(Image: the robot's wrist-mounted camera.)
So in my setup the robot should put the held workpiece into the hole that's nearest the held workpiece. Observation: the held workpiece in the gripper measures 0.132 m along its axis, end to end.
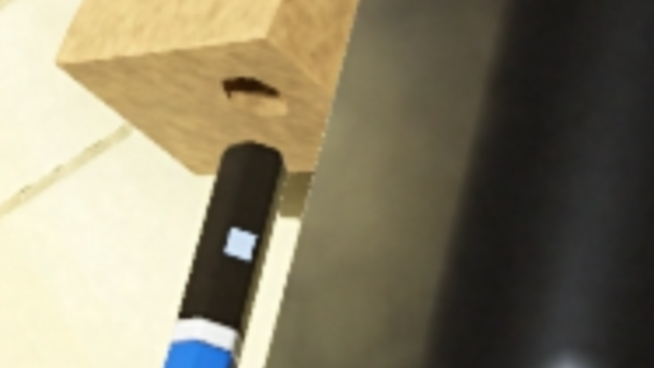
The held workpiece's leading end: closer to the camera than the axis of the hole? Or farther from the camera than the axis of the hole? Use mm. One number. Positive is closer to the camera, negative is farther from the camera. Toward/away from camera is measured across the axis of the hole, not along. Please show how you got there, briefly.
Leading end at (258, 149), hole at (255, 96)
Gap along the axis ≈ 8.9 mm
Pushed straight in, it lands at (286, 84)
Its miss has a component of 23.0 px closer to the camera
Scale that way ≈ 3.53 px/mm
Offset = 23.0 / 3.53 = 6.5 mm
=> 6.5

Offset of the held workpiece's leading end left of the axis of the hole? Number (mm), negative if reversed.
-2.8

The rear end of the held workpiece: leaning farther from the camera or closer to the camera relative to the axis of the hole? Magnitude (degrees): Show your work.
If it were straight, the held workpiece would be seen about 68° from end-on
It's seen about 64° from end-on
Its rear end leans 68 - 64 = 4° closer to the camera, so its leading end points farther from the camera
=> closer, 4°

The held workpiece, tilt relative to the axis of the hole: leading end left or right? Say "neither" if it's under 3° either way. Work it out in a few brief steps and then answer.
Leading end at (258, 149)
20 mm back along its center line: (216, 307)
If it were straight, that would be at (193, 303)
The difference has a component of 22.8 px right
At about 9.04 px/mm, that's 22.8 / 9.04 = 2.5 mm
Its rear end leans asin(2.5 / 20) = 7° that way, so its leading end points left
=> left
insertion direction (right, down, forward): [0.39, -0.87, 0.29]
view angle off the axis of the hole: 66°
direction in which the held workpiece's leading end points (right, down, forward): [0.27, -0.89, 0.36]
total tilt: 8°
